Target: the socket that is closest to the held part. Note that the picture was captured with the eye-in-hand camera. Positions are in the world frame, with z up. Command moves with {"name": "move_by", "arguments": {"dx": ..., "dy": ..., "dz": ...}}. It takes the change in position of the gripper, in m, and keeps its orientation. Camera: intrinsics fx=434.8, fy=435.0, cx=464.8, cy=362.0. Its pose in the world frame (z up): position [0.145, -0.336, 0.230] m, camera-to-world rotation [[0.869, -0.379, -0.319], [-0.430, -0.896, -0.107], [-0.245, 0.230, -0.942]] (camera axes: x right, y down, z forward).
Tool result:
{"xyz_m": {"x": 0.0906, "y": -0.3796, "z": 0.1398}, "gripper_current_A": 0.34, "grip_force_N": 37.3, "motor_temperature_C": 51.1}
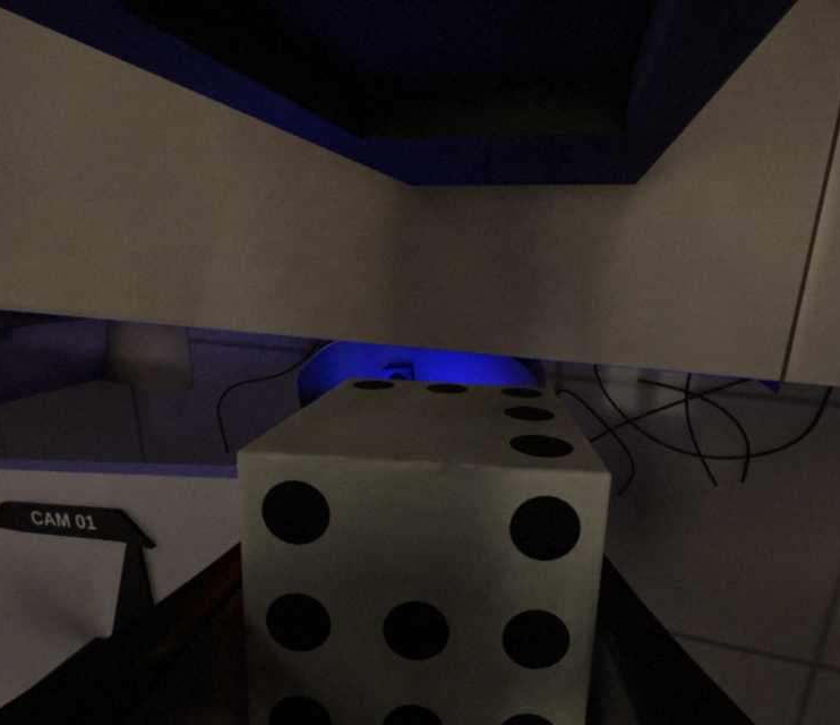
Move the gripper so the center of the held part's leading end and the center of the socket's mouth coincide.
{"name": "move_by", "arguments": {"dx": 0.0301, "dy": 0.0517, "dz": 0.0054}}
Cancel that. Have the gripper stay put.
{"name": "move_by", "arguments": {"dx": 0.0000, "dy": 0.0000, "dz": 0.0000}}
